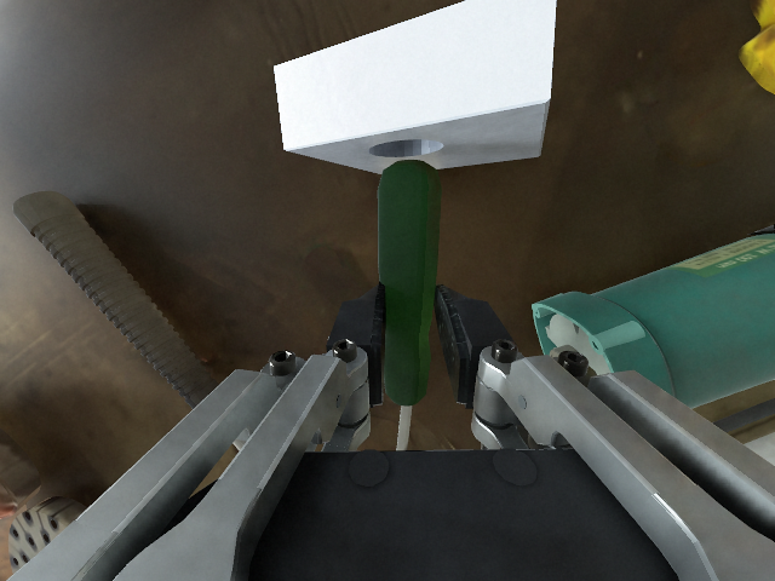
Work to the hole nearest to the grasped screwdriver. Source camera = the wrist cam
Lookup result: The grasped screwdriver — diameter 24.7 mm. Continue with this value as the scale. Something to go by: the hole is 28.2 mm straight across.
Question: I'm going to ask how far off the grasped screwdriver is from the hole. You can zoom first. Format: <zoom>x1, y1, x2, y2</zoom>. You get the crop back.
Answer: <zoom>260, 70, 590, 400</zoom>
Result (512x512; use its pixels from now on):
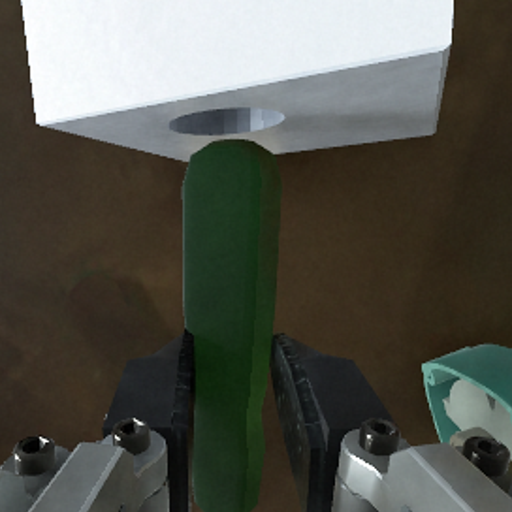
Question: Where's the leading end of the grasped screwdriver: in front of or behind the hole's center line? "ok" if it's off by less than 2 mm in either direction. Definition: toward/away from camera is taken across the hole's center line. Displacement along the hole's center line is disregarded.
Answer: ok
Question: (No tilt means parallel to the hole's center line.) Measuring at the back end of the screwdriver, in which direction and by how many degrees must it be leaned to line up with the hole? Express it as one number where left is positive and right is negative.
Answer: -5°
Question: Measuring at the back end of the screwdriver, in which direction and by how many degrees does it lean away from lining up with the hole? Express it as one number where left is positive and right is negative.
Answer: +5°
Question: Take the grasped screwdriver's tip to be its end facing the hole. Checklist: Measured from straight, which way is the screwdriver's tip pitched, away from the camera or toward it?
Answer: The tip is pitched 3° away from the camera.
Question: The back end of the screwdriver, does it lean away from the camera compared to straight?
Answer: No
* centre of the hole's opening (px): (225, 123)
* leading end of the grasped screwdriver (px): (234, 144)
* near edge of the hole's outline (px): (224, 108)
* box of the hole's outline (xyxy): [167, 107, 284, 135]
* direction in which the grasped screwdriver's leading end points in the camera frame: [0.03, -0.98, -0.18]
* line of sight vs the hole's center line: 78°
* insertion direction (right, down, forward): [-0.05, -0.97, -0.23]
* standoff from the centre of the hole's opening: 5 mm
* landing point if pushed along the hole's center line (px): (233, 123)
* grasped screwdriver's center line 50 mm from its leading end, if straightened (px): (240, 342)
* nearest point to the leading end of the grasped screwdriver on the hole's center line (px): (226, 144)
